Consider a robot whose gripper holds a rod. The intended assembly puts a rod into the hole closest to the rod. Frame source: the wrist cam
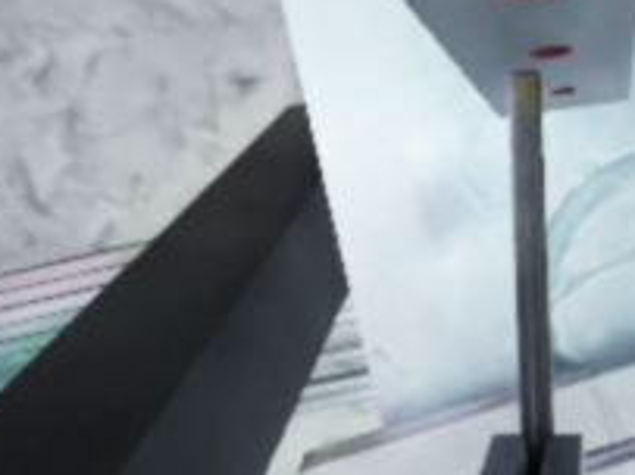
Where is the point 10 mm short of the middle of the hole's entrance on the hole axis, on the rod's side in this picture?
[557, 105]

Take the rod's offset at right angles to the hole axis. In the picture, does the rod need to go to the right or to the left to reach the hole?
It needs to go to the right.

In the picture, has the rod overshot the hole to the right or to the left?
It has overshot to the left.

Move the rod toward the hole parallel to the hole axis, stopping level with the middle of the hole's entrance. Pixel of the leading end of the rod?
[522, 54]

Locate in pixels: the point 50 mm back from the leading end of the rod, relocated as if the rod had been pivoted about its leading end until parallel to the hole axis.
[559, 357]

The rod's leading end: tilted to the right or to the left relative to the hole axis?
right

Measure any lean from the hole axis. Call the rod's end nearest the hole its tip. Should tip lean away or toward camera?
away

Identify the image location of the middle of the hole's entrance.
[550, 52]

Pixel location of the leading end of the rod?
[524, 70]
